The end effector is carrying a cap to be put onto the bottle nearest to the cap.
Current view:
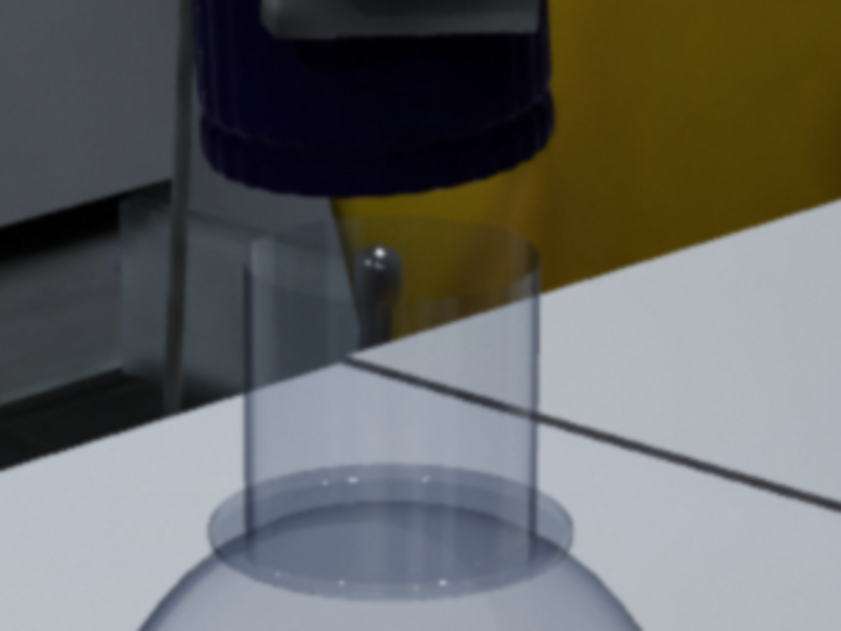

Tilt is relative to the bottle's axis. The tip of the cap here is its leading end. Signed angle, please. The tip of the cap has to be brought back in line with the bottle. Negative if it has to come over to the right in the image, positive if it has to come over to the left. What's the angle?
4°
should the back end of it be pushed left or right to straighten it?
right
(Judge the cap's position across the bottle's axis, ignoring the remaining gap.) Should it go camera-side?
Yes.
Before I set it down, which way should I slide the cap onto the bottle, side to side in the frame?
Right
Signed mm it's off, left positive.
1 mm
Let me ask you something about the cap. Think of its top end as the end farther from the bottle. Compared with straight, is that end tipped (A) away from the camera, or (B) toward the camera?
B
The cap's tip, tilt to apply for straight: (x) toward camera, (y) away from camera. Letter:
x
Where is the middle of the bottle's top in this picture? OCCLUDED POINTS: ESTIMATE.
[390, 521]
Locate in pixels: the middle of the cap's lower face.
[378, 145]
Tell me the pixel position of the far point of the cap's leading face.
[377, 91]
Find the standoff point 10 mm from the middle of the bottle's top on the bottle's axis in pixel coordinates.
[390, 410]
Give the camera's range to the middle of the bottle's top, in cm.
41.8 cm
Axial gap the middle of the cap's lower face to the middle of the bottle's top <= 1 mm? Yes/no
No
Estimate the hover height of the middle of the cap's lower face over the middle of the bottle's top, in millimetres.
31 mm
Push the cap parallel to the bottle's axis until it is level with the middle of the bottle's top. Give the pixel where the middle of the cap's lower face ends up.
[377, 485]
